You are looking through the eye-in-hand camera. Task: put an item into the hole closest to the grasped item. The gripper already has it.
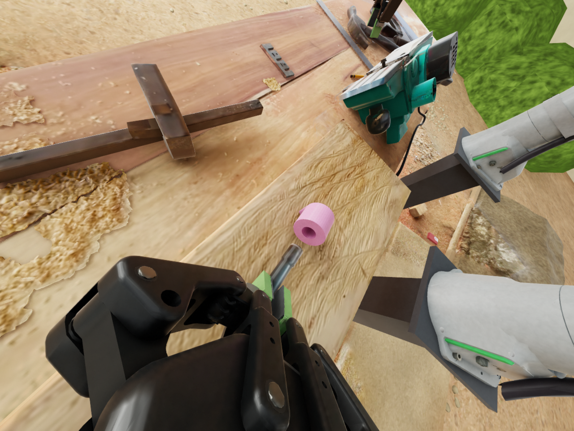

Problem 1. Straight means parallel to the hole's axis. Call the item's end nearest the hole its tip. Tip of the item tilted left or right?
Right

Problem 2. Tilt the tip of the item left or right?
Left

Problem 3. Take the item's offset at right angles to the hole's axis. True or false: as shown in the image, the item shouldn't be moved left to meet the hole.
True

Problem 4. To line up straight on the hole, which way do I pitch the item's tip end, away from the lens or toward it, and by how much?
Away from the lens, 9.9°

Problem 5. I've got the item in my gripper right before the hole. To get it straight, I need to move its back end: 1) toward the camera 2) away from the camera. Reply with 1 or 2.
1

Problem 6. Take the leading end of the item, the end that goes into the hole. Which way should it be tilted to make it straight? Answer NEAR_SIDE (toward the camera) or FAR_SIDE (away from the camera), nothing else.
FAR_SIDE

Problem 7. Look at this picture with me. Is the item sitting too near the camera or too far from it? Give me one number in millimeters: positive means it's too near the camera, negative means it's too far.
-8.4 mm
